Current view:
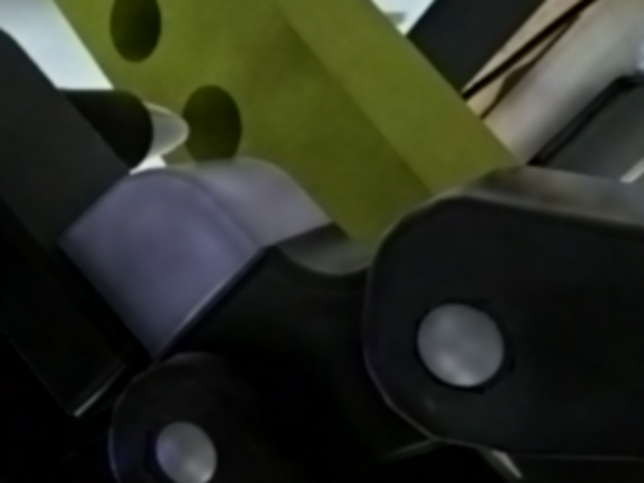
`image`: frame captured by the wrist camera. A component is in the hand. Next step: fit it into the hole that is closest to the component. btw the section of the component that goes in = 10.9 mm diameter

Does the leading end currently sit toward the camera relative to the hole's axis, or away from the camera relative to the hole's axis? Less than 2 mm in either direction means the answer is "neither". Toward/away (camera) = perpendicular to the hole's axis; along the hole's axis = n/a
neither
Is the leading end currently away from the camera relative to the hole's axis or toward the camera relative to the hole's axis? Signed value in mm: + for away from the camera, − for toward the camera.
0.0
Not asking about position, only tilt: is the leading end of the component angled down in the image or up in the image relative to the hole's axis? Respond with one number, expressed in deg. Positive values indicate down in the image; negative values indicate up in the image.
1
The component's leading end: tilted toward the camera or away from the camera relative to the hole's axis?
away
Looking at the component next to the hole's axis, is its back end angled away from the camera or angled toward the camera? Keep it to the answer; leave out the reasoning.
toward
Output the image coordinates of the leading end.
[177, 130]
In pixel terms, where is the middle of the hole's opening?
[210, 126]
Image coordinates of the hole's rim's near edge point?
[241, 124]
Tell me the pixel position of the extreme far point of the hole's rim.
[180, 129]
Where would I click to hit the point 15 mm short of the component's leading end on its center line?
[127, 133]
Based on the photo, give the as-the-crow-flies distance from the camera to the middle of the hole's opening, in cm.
14.2 cm
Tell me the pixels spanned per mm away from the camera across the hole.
4.7
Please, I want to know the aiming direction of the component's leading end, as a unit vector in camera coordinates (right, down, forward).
[0.42, -0.04, 0.91]
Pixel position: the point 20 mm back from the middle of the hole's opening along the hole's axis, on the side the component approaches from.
[110, 134]
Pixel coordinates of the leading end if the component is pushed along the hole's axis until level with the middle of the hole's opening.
[210, 127]
